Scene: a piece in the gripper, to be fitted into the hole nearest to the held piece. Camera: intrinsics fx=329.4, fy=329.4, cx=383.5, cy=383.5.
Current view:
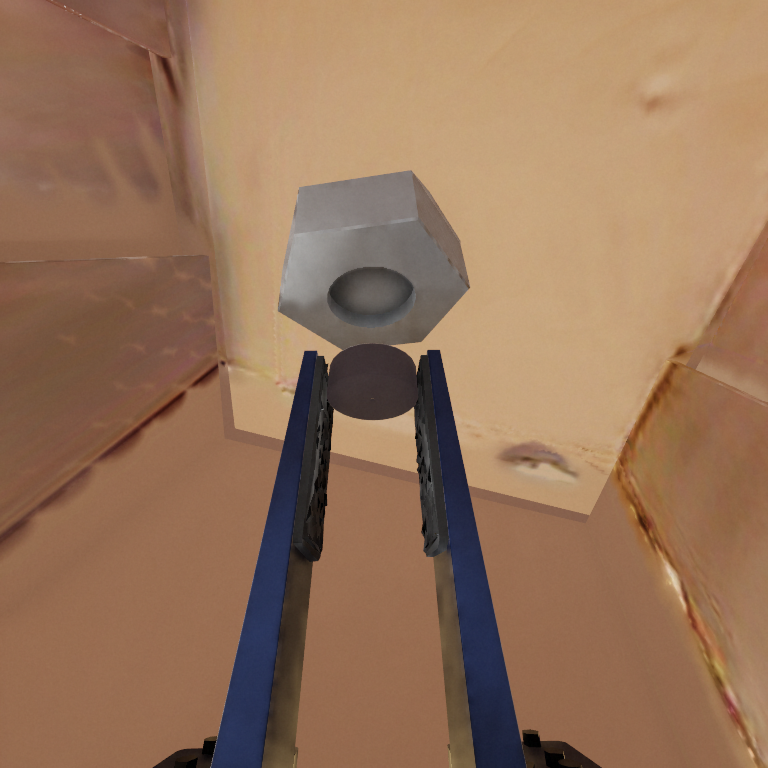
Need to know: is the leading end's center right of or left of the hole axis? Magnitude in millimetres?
left, 0.6 mm
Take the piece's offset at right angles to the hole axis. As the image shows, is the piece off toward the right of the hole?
No
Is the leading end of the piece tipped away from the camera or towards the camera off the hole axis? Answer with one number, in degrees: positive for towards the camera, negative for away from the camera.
-7
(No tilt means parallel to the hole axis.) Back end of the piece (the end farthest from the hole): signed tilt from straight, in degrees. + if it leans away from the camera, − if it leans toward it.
-7°
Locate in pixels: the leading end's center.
(373, 370)
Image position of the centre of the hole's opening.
(371, 300)
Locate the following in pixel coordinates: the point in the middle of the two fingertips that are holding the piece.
(373, 378)
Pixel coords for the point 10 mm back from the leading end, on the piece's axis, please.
(372, 397)
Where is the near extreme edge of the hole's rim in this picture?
(370, 266)
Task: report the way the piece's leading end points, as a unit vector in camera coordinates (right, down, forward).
[-0.01, -0.83, 0.56]
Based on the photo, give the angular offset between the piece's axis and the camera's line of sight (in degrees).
54°
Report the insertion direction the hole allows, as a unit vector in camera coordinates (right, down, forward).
[-0.05, -0.89, 0.46]
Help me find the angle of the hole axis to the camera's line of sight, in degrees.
49°
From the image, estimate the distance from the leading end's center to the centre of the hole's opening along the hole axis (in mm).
29.7 mm
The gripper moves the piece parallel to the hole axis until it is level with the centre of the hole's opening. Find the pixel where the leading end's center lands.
(370, 300)
